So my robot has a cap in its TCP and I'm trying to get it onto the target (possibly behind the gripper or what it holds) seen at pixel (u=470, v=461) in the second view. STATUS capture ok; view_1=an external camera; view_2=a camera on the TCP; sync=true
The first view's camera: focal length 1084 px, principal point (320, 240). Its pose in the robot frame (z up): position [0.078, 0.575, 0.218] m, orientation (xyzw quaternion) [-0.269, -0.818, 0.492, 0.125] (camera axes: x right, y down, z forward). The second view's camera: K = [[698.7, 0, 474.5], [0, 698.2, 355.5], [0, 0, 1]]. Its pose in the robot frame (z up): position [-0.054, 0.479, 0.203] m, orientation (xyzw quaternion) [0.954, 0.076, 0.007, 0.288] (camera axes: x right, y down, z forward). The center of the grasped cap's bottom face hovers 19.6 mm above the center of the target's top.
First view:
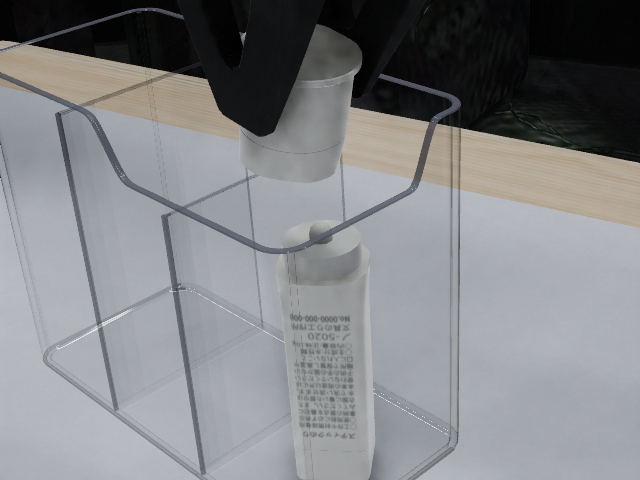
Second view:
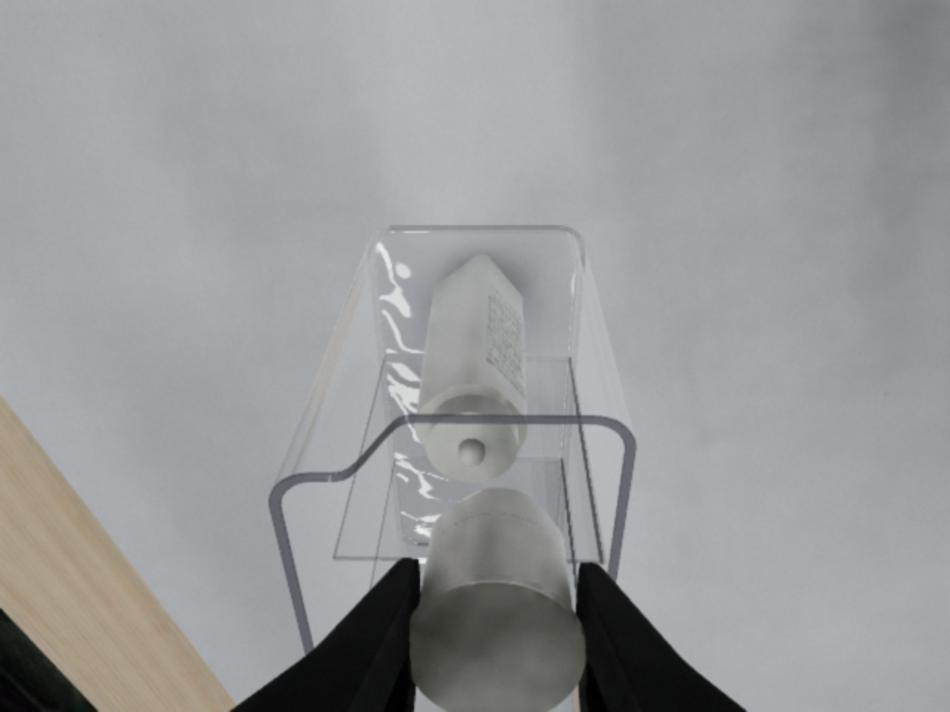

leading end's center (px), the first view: (290, 153)

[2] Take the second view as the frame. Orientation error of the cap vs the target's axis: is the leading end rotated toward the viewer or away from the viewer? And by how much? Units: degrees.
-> away, 12°

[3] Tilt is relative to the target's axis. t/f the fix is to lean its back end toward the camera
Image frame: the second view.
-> false
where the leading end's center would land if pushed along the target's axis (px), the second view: (497, 470)
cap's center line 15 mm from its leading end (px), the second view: (495, 602)
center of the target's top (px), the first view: (320, 224)
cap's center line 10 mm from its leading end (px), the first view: (294, 115)
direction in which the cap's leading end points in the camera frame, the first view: [-0.09, 0.79, 0.61]
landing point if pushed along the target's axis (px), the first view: (296, 229)
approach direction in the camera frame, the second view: [0.03, -0.55, 0.83]
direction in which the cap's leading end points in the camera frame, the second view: [0.04, -0.36, 0.93]

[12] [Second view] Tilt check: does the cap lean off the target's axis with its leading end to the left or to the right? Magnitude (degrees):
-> right, 1°

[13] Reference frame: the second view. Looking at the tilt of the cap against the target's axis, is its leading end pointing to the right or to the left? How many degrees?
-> right, 1°
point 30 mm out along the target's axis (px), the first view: (312, 106)
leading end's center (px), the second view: (496, 545)

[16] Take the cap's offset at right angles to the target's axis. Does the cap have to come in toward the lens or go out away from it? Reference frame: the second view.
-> in

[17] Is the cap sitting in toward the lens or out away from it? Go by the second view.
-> out
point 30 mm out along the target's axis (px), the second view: (464, 583)
